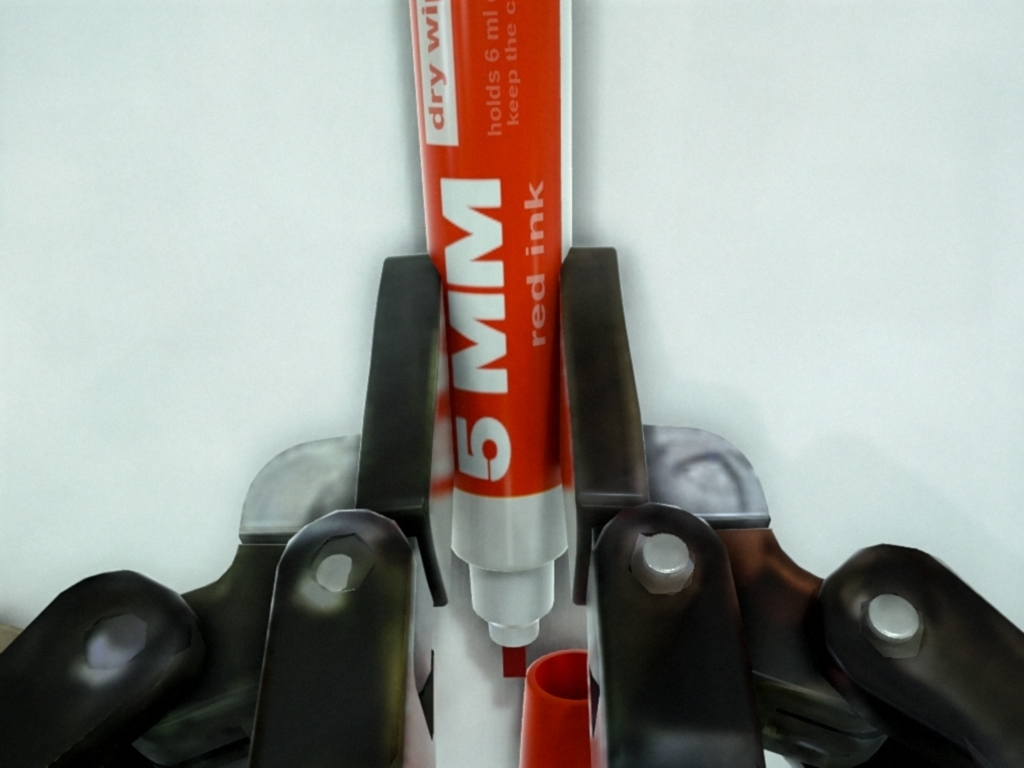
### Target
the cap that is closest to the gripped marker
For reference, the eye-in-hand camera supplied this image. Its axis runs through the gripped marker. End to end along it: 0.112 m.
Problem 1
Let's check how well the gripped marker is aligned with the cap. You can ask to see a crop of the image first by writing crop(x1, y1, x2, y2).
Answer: crop(330, 378, 720, 768)
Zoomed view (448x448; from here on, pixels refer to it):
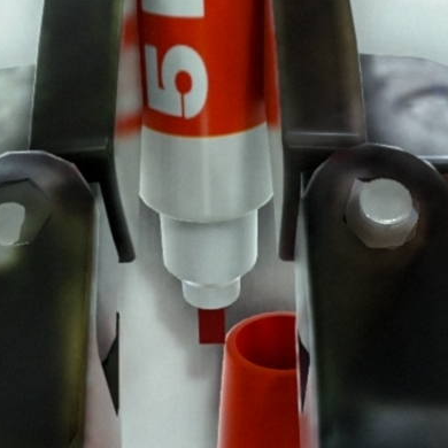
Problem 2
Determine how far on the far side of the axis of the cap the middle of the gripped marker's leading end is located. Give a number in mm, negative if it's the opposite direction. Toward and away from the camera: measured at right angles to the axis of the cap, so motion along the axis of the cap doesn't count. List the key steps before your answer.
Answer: Leading end at x=212, y=336, cap at x=283, y=341
Gap along the axis ≈ 3.2 mm
Pushed straight in, it lands at x=213, y=359
Its miss has a component of 16.6 px to the near side
Scale that way ≈ 4.59 px/mm
Offset = 16.6 / 4.59 = 3.6 mm
Answer: -3.6
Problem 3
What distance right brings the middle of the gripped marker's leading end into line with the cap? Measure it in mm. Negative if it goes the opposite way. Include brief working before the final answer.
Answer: Leading end at x=212, y=336, cap at x=283, y=341
Gap along the axis ≈ 3.2 mm
Pushed straight in, it lands at x=213, y=359
Its miss has a component of 70.0 px left
Scale that way ≈ 8.01 px/mm
Offset = 70.0 / 8.01 = 8.7 mm
Answer: 8.7
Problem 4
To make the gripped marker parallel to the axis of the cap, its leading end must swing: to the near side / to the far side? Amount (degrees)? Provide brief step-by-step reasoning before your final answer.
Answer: If it were straight, the gripped marker would be seen about 58° from end-on
It's seen about 53° from end-on
Its back end leans 58 - 53 = 5° to the near side, so its leading end points to the far side
Answer: near side, 5°
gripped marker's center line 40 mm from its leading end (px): x=201, y=32
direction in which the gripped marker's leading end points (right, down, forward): [0.03, 0.94, 0.34]
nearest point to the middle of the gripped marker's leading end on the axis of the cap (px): x=282, y=319
